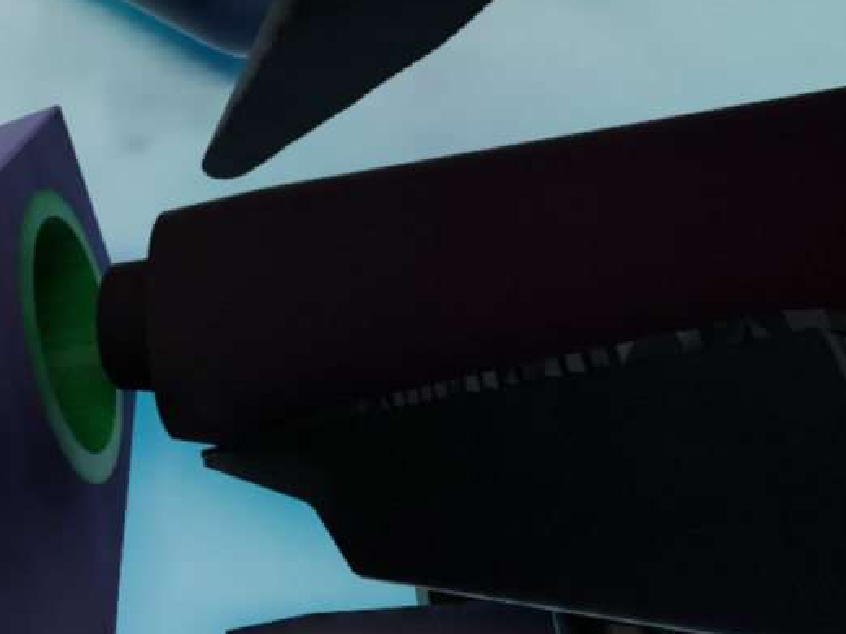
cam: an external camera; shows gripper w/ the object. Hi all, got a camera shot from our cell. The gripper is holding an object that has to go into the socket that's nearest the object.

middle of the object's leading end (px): [113, 326]
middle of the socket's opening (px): [81, 331]
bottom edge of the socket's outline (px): [104, 450]
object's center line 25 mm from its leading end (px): [301, 318]
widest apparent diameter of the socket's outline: 241 px
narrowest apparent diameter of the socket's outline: 70 px
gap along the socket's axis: 5.1 mm
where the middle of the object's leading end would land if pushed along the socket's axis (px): [81, 332]
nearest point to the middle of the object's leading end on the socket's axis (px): [113, 325]

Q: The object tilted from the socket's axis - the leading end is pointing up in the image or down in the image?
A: up

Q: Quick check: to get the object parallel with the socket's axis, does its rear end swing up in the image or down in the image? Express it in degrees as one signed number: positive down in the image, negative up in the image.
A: -8

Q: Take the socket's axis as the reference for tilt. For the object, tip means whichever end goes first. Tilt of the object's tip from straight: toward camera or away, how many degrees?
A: Away, 5°
